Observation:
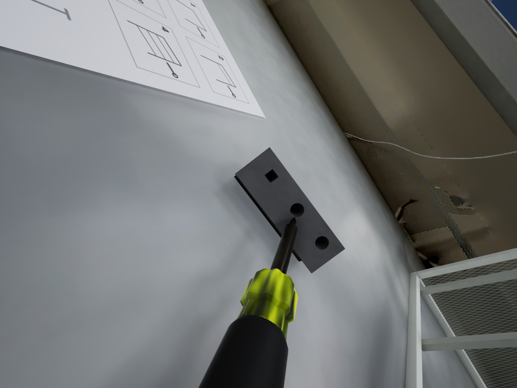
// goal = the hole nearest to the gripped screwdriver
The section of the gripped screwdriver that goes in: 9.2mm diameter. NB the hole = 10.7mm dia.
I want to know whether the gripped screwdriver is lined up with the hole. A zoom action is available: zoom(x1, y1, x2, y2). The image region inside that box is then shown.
zoom(250, 170, 350, 270)
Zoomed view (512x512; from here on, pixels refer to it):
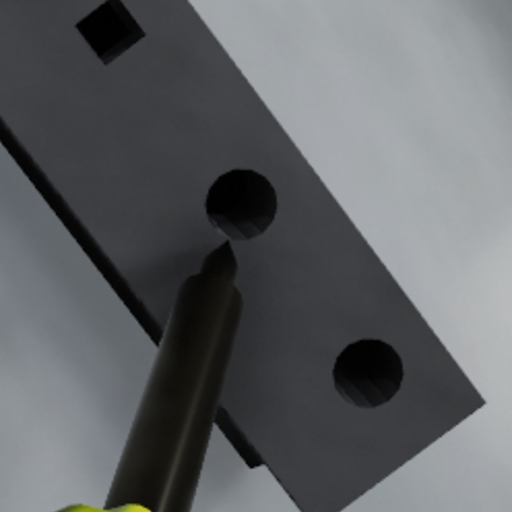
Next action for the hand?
Swing the gripped screwdriver's rear end 19 degrees right and 23 degrees up in the image, pivoting on its leading end. Move the gripped screwdriver 1.9 mm right and 5.1 mm up in the image. Then push it straight in.
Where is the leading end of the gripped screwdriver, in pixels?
[228, 239]
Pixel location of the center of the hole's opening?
[241, 204]
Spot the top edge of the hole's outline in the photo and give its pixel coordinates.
[242, 168]
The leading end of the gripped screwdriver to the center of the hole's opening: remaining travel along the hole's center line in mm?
Can't tell exactly when looking along the axis: roughly 0 to 8 mm. A side view would help.
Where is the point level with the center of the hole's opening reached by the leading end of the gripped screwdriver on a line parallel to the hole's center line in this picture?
[227, 238]
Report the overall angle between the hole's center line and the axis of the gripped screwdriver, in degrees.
30 degrees
